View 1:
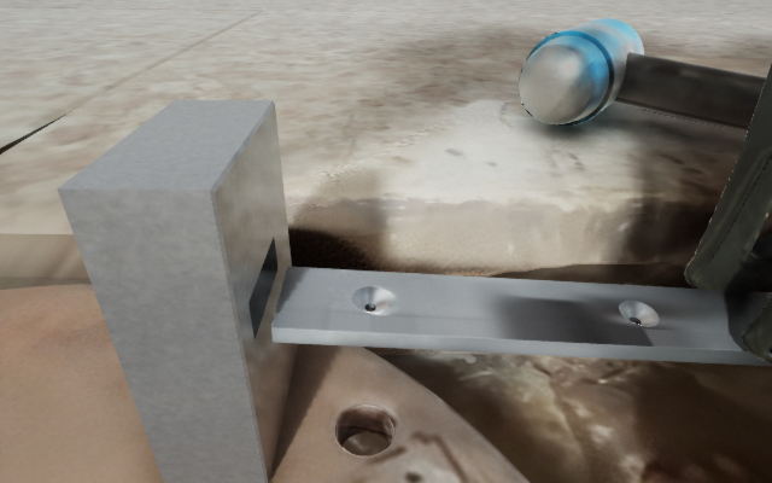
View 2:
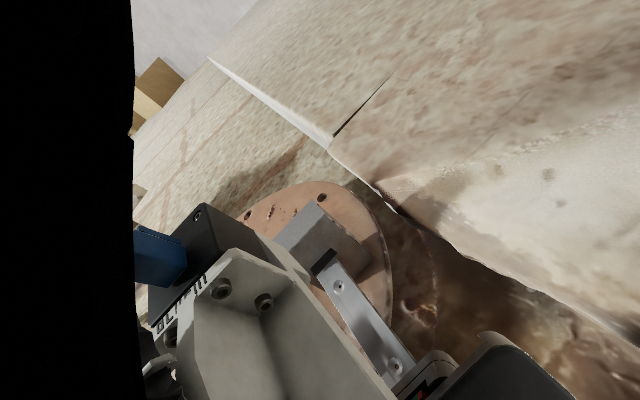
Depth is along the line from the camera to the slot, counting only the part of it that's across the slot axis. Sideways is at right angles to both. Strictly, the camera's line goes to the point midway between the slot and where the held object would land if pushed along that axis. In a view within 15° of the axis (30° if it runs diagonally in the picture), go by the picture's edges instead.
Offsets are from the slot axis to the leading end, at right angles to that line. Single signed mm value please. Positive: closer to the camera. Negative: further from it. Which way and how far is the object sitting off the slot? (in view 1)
-2.0
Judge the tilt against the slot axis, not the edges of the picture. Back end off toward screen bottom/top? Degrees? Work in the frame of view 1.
Toward screen bottom, 3°
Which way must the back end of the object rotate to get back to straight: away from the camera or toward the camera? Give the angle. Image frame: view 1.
Toward the camera, 2°
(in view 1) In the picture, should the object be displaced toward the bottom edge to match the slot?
No
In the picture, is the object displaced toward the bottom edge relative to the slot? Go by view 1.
Yes
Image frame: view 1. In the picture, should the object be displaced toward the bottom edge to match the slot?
No
